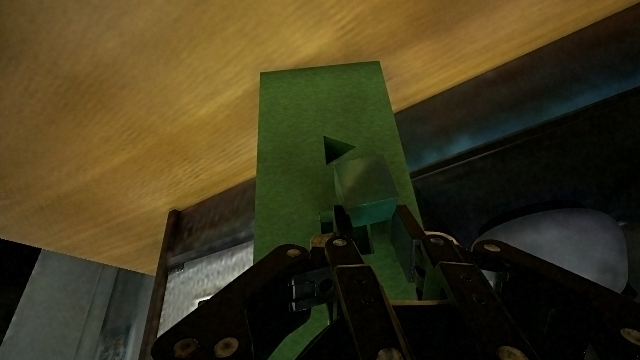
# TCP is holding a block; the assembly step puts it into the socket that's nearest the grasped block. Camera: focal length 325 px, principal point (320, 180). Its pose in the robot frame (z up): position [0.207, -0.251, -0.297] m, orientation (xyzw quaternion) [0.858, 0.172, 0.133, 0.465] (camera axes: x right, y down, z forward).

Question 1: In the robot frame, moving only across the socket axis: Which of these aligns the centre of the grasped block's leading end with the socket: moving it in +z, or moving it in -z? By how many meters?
0.0111 m +z
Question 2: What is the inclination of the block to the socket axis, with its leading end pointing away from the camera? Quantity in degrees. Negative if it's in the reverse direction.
1.3
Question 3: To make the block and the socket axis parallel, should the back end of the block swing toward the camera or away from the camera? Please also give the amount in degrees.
1.3° away
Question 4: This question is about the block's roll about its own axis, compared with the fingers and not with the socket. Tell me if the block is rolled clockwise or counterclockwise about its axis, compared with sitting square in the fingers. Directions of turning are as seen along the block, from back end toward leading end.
counterclockwise
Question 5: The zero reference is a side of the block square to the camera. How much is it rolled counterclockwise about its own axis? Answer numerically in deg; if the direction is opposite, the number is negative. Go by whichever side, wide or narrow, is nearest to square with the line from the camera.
22.5
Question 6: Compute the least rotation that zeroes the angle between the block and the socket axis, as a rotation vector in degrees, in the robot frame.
[-1, -1, 1]
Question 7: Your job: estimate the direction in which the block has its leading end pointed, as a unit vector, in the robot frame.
[0.47, -0.88, -0.02]
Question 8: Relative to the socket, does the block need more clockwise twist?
Yes.
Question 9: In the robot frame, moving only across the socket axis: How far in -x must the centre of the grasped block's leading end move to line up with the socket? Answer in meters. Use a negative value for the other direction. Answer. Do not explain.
0.0091
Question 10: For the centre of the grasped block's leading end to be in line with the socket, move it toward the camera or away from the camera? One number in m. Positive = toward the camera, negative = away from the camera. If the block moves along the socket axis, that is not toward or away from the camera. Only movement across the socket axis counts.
0.0127
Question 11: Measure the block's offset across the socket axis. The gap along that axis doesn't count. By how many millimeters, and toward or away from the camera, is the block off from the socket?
12.7 mm away from the camera.
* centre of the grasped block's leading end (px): (362, 203)
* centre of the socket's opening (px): (345, 231)
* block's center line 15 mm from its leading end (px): (364, 189)
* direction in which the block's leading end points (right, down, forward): [0.05, 0.51, 0.86]
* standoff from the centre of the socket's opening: 0.0110 m
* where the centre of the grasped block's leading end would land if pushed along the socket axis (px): (361, 212)
